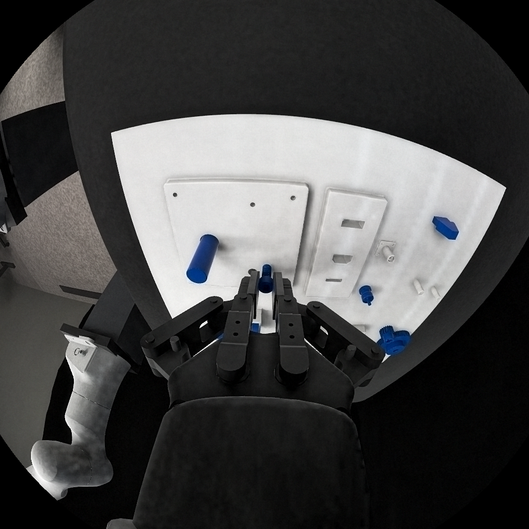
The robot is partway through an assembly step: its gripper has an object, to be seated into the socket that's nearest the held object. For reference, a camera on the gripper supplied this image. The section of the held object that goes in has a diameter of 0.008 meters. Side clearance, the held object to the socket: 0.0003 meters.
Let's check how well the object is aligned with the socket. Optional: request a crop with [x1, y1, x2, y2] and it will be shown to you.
[210, 230, 310, 330]
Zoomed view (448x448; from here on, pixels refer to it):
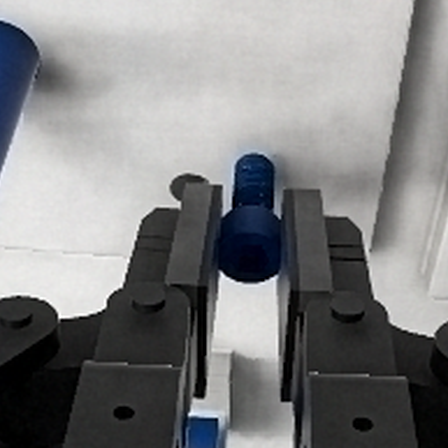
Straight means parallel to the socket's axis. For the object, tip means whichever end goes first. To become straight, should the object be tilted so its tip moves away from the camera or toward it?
It should be tilted so its tip moves toward the camera.
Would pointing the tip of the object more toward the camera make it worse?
No
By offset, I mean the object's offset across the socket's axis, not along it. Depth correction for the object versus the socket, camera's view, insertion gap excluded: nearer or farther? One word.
farther
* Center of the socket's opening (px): [191, 189]
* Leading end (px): [255, 168]
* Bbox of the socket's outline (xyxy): [170, 174, 212, 204]
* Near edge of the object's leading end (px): [257, 152]
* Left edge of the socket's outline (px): [170, 187]
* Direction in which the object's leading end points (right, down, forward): [0.05, -0.57, 0.82]
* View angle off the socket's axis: 44°
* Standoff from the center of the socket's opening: 0.7 mm
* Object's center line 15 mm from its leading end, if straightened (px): [251, 221]
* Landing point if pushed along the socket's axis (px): [255, 166]
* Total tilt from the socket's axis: 7°
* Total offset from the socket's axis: 15.2 mm
